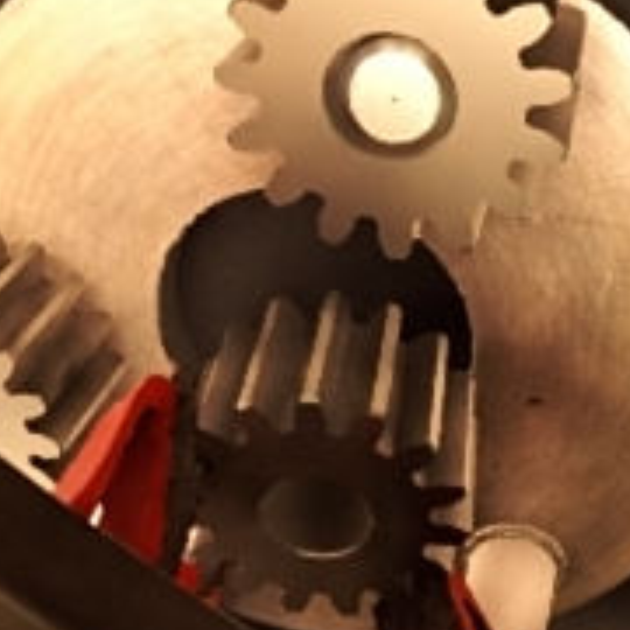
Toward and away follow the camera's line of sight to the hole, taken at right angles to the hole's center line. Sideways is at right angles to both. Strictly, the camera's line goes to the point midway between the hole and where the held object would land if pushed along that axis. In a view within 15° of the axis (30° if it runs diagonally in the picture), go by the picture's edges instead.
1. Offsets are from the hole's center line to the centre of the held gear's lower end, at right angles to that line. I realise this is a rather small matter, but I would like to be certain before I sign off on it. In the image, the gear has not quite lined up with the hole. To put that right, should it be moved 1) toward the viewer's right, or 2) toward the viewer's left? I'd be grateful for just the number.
2
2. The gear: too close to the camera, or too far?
Too far
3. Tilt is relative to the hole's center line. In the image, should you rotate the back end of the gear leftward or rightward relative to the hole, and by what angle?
Leftward, 7°
